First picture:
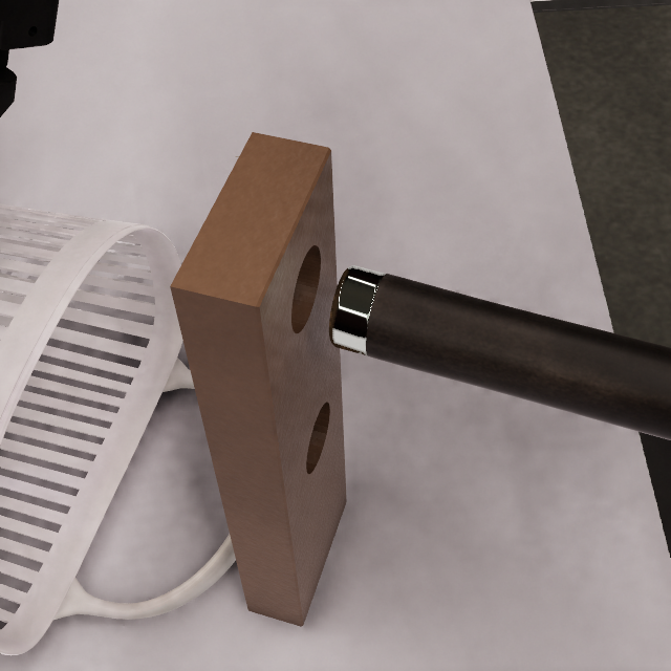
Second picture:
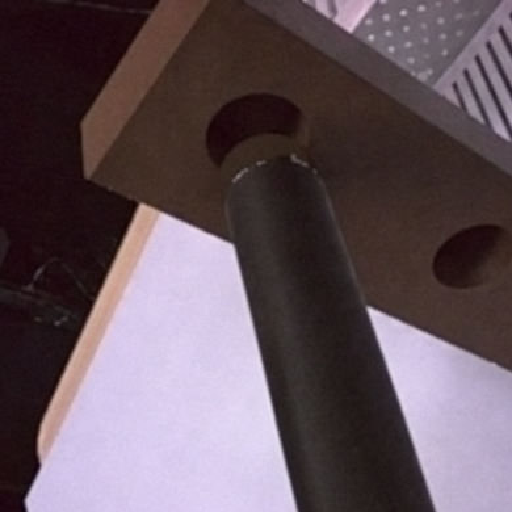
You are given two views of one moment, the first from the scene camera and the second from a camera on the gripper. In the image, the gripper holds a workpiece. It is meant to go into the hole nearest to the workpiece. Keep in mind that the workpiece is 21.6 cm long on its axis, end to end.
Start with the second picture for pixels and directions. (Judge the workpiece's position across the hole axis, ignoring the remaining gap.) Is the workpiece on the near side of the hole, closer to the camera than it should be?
No
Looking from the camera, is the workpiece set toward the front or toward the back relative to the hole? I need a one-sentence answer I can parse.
It is set toward the back.
